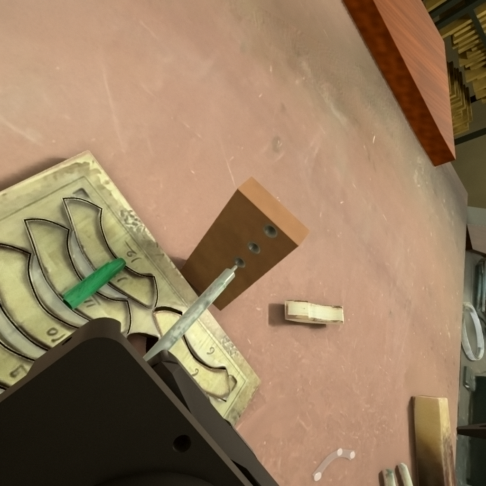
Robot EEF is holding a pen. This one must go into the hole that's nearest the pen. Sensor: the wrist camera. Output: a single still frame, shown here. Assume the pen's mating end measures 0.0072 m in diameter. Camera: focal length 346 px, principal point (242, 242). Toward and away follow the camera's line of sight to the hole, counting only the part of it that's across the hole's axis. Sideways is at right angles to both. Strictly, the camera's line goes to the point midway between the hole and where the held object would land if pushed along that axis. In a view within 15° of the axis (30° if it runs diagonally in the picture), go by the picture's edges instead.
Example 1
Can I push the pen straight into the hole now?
Yes. It's lined up and straight, so push it straight in.

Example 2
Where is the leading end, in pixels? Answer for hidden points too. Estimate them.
(236, 265)

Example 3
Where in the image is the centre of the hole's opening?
(253, 247)

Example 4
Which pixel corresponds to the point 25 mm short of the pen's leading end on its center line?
(212, 292)

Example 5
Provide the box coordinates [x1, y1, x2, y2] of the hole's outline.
[248, 242, 258, 252]

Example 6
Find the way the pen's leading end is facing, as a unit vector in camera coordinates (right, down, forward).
[0.55, -0.57, 0.61]

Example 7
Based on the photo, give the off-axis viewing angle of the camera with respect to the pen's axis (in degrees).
56°

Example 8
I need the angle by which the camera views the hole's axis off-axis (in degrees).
50°

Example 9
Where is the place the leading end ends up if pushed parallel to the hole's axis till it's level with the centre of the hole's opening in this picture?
(252, 247)
